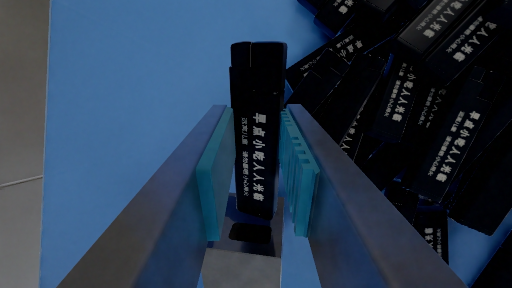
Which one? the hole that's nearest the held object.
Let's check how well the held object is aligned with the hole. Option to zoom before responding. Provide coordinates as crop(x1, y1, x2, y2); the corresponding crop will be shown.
crop(120, 28, 380, 288)
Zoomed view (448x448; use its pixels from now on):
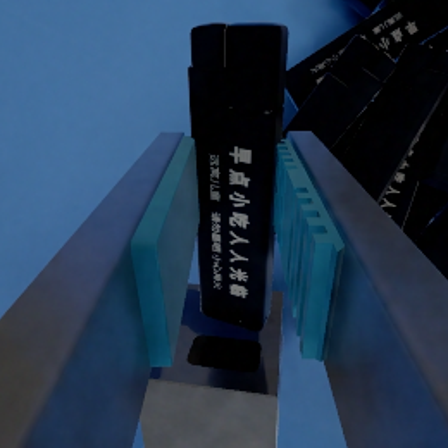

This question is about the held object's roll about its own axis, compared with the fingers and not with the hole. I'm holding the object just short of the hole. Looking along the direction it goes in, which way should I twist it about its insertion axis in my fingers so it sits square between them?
Counterclockwise

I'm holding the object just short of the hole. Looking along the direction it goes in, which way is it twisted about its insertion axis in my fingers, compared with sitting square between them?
Clockwise

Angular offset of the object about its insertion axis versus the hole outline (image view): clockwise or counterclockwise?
clockwise

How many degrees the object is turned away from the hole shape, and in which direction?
13° clockwise

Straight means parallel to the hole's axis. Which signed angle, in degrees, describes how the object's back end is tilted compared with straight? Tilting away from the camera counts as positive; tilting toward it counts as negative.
-6°

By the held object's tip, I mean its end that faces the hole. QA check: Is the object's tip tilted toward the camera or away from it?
The tip is tilted 6° away from the camera.

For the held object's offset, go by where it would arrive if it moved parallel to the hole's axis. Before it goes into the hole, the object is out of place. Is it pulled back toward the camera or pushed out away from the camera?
Pushed out

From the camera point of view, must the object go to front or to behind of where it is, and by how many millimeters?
To front, 6.3 mm

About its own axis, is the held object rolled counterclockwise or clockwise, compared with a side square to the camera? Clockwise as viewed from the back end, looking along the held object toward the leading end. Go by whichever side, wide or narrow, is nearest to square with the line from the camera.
Clockwise
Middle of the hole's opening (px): (224, 352)
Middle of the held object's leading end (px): (235, 312)
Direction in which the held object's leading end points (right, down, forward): [0.00, 0.90, 0.44]
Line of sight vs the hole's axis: 45°
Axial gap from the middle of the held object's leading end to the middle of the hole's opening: 9.3 mm
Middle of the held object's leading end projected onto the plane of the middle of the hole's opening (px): (235, 336)
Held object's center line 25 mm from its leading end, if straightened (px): (234, 239)
